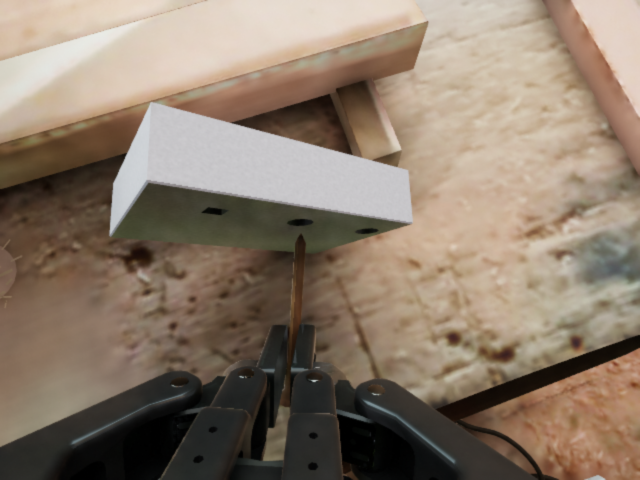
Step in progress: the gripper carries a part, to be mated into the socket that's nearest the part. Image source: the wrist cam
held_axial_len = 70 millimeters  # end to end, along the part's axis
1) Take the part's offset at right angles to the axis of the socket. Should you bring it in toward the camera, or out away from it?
In toward the camera
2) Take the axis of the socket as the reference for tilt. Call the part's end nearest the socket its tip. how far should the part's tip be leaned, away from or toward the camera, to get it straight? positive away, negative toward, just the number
+16°
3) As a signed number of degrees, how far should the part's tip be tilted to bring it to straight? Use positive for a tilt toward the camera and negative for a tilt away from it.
-16°
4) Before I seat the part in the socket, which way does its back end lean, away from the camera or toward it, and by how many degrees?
Away from the camera, by 16 degrees.
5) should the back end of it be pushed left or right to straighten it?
right
